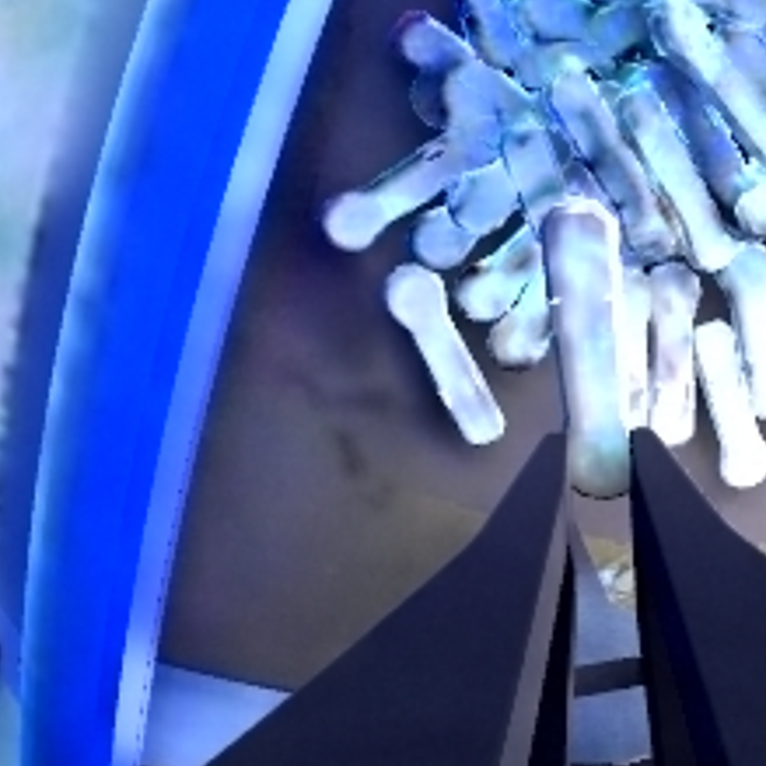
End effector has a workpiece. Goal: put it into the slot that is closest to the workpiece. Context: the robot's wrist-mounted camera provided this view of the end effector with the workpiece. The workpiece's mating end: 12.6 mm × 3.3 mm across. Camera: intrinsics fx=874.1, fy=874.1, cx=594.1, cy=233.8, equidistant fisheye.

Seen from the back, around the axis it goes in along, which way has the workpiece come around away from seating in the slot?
Clockwise

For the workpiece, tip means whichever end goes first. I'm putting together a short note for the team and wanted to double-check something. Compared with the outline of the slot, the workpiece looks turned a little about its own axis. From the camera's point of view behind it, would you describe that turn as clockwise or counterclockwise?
Clockwise

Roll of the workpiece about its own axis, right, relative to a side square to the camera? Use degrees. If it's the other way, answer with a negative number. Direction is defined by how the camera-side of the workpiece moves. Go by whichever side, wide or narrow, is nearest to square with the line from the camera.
-8.7

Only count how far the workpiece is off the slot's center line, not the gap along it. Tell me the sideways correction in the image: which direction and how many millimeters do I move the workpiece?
Left, 4.1 mm

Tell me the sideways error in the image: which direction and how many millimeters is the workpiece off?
Right, 4.1 mm

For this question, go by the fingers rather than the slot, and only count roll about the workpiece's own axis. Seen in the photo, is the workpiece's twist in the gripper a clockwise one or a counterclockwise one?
It's a clockwise twist.

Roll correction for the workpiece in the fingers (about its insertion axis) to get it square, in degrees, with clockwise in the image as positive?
-7.1°

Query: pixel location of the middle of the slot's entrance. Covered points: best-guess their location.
(596, 678)

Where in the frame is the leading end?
(605, 498)

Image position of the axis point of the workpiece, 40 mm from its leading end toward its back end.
(575, 209)

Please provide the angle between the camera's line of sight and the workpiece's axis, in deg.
61.3 deg

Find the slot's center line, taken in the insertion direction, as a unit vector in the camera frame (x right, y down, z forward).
[0.09, 0.97, 0.21]

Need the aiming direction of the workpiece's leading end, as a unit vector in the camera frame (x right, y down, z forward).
[0.10, 0.98, 0.20]

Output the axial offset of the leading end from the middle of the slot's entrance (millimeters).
32.1 mm

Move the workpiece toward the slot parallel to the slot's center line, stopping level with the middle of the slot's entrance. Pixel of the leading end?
(623, 673)

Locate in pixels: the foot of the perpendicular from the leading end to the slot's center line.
(575, 503)

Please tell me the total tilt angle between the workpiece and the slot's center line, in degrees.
0.9 deg
